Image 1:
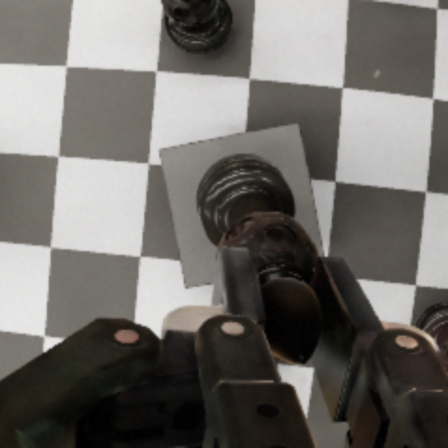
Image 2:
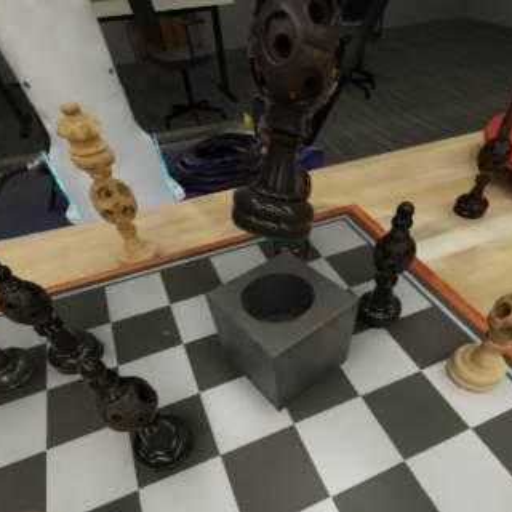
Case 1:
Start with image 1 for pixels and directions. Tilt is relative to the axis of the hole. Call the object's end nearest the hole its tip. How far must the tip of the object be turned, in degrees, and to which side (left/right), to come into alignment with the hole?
8 degrees, right
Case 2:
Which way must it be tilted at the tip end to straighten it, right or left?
right
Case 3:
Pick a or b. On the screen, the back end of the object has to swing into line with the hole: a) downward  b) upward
b
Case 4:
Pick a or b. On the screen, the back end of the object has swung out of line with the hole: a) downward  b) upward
a
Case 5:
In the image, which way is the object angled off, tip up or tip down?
Tip up
